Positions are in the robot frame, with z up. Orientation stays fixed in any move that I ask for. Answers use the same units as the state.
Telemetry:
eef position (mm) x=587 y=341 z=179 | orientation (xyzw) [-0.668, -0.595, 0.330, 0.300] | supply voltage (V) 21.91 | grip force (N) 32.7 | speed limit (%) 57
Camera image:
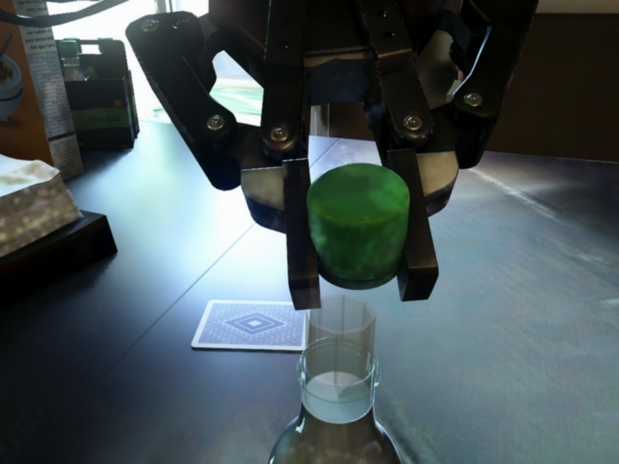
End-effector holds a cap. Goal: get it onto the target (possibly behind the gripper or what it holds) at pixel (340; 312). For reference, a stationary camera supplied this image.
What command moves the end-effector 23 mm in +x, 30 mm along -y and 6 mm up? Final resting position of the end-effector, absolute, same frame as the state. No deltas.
x=610 y=311 z=185
